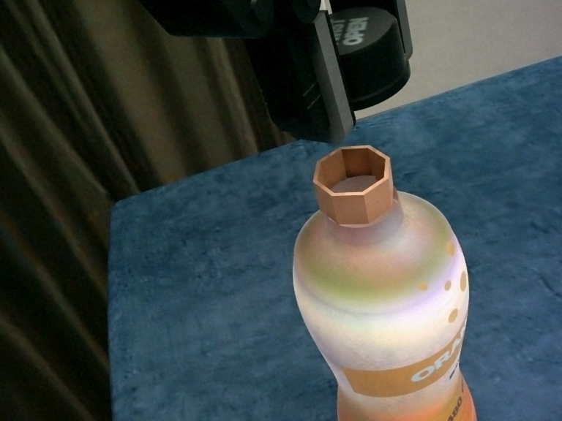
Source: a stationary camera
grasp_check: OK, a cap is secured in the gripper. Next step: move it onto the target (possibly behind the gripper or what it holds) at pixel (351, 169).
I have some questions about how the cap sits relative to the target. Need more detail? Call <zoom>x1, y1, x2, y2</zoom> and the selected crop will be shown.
<zoom>220, 0, 500, 280</zoom>
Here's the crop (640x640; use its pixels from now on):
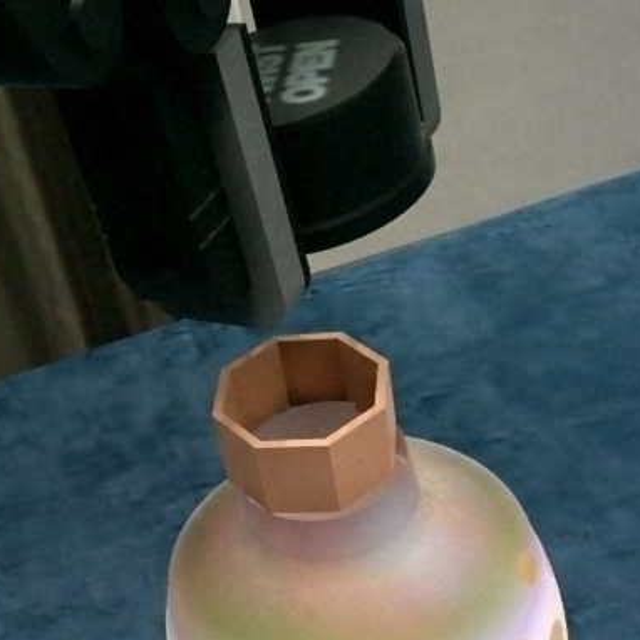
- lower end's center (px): [310, 187]
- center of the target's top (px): [300, 387]
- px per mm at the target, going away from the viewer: 4.3
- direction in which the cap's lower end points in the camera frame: [0.29, 0.74, 0.61]
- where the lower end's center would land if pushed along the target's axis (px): [341, 388]
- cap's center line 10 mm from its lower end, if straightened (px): [299, 120]

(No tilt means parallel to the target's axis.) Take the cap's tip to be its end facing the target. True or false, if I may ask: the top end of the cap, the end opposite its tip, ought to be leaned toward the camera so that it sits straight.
True

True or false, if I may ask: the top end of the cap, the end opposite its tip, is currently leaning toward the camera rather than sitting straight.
False

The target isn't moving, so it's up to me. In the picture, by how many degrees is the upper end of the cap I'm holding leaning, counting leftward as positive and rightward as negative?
5°

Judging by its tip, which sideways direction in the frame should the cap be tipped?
Left

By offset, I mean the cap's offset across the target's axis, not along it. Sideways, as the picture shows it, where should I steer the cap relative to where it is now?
Further left

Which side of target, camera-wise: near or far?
Near.

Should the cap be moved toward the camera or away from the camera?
away from the camera
